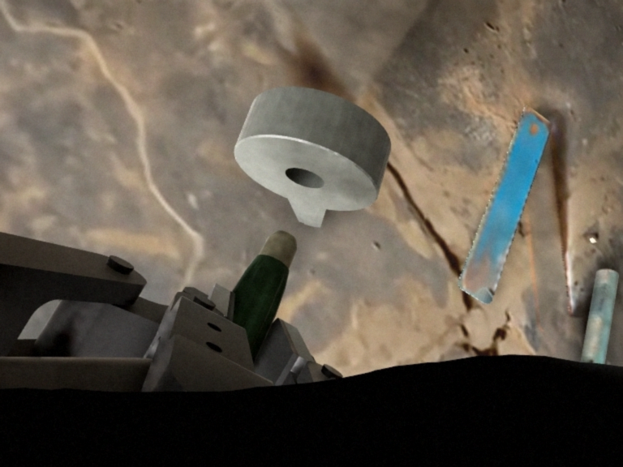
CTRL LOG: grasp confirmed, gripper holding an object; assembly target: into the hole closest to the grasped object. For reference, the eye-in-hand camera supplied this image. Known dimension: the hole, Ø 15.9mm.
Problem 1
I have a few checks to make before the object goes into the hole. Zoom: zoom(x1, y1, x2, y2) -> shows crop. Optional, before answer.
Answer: zoom(150, 120, 460, 430)
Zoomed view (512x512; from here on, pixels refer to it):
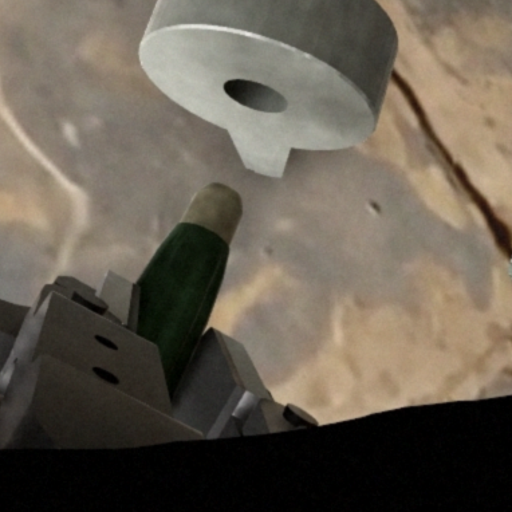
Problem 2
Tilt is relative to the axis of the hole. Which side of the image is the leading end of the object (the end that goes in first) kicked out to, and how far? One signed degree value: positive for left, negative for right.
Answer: -7°
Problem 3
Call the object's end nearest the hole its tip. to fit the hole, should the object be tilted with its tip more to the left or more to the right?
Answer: left
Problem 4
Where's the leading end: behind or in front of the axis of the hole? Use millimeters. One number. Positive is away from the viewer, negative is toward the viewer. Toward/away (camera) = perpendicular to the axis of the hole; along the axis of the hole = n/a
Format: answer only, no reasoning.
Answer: -9.2
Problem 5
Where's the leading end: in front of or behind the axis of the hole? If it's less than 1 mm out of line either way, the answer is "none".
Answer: in front
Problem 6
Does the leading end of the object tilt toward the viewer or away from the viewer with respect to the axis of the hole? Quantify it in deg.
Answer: away, 12 degrees
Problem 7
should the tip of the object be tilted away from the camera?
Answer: no
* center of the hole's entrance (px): [255, 96]
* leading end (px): [225, 190]
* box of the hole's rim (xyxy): [223, 79, 288, 112]
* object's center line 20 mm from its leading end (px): [186, 271]
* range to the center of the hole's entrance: 17.8 cm
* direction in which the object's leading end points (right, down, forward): [0.37, -0.80, 0.48]
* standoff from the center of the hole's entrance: 26.4 mm
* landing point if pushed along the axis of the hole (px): [262, 81]
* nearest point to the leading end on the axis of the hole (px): [220, 200]
